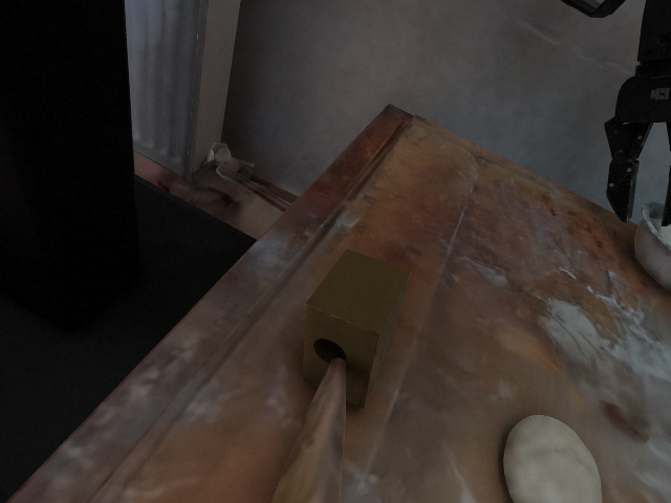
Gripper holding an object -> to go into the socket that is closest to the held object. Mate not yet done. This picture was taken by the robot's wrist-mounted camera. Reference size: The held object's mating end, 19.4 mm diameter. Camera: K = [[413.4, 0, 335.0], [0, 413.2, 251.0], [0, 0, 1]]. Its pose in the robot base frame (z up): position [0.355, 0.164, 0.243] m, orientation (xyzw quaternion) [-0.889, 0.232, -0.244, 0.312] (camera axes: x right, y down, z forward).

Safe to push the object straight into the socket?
Not yet. Tilt the object's tail end 12 degrees left and 12 degrees away from the camera, pivoting on its leading end. Shift the object 7 mm left and 2 mm toward the camera. Then push it straight in.
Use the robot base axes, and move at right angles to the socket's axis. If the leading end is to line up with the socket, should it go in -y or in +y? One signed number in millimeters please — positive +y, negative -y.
6
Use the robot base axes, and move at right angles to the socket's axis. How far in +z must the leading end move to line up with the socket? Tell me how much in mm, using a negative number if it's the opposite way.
2
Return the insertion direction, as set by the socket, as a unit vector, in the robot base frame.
[0.89, 0.46, 0.00]
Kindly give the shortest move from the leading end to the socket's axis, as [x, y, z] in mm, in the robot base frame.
[-3.2, 6.2, 1.5]
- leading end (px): (339, 360)
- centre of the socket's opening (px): (329, 352)
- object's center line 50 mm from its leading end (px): (321, 438)
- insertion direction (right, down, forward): [0.43, -0.55, 0.72]
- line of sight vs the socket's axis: 56 degrees
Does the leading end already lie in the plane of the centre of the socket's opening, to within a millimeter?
yes
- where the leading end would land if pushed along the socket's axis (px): (339, 360)
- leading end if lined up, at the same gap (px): (329, 352)
